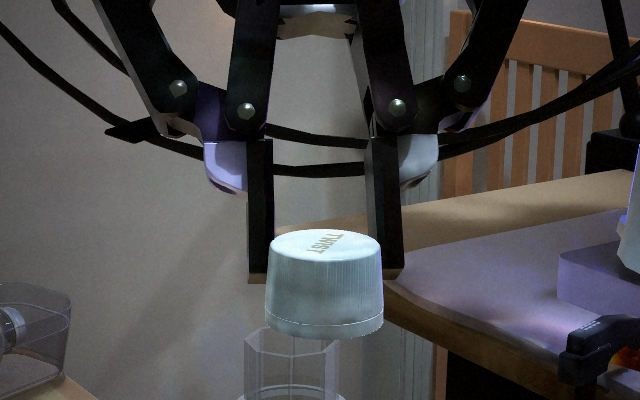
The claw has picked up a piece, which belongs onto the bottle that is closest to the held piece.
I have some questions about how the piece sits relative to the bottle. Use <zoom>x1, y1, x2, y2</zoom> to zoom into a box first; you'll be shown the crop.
<zoom>190, 110, 480, 400</zoom>
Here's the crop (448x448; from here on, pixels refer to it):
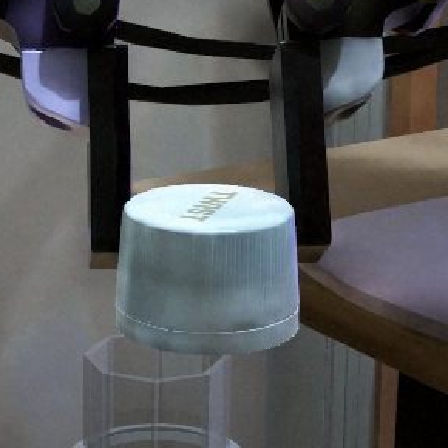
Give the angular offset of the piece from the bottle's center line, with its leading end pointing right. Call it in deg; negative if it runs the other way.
0
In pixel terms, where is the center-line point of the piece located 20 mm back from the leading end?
[209, 214]
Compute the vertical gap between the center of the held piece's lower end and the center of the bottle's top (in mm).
9.9 mm
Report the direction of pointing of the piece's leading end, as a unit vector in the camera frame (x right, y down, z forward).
[-0.02, 0.97, 0.26]
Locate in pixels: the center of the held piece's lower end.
[207, 323]
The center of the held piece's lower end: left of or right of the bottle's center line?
right
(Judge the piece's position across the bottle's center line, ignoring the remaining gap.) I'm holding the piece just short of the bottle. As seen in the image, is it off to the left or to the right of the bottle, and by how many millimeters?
To the right, 8.7 mm
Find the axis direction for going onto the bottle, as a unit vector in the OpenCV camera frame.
[-0.01, 0.97, 0.26]
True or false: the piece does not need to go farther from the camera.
False
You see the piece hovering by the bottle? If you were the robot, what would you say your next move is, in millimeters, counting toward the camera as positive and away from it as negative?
-10.0 mm
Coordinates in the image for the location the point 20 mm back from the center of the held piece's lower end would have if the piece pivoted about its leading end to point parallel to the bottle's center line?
[208, 214]
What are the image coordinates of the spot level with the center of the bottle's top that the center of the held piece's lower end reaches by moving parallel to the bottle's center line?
[206, 376]
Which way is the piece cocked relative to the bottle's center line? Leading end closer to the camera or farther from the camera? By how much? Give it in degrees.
0°
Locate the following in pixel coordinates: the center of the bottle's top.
[157, 355]
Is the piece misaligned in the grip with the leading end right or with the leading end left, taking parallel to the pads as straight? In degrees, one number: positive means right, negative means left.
-1
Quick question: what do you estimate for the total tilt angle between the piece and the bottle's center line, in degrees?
0°
